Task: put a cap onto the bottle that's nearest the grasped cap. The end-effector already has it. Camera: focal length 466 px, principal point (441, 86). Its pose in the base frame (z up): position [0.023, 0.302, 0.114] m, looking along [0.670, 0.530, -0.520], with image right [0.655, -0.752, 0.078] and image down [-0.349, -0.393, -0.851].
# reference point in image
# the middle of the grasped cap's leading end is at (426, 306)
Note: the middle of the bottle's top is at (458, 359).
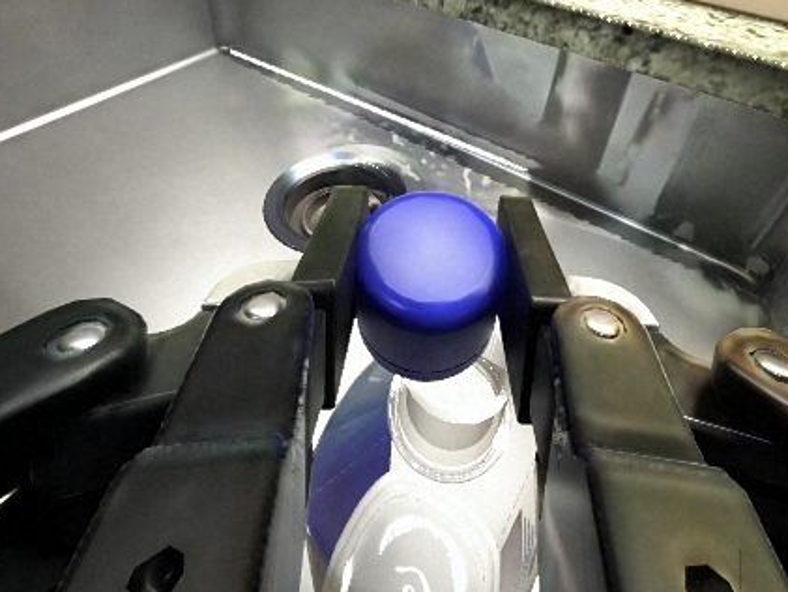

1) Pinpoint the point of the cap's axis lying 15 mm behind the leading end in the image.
(429, 266)
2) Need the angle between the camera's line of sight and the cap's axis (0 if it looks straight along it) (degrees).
29
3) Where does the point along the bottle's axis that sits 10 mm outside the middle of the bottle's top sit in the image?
(463, 333)
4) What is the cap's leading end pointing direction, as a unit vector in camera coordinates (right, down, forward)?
[-0.07, 0.81, 0.58]
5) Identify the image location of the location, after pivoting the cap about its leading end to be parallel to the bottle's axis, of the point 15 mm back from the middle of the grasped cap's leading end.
(430, 261)
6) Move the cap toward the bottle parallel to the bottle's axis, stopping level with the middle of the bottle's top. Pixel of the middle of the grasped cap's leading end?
(423, 338)
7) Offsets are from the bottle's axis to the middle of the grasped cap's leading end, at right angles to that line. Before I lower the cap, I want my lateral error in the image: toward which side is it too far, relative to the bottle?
The left.
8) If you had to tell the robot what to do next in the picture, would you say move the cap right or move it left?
I'd say move it right.
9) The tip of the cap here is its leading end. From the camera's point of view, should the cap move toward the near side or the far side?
Toward the near side.
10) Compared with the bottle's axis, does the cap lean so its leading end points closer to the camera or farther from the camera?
Farther
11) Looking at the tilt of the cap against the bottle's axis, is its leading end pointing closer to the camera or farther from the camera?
Farther
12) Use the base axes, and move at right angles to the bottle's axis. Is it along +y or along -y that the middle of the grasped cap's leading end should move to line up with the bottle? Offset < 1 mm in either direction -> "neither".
-y
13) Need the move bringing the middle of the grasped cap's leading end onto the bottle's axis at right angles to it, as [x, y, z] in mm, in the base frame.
[2.0, -9.0, 0.0]
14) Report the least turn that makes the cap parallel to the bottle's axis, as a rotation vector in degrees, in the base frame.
[-3, 4, 0]
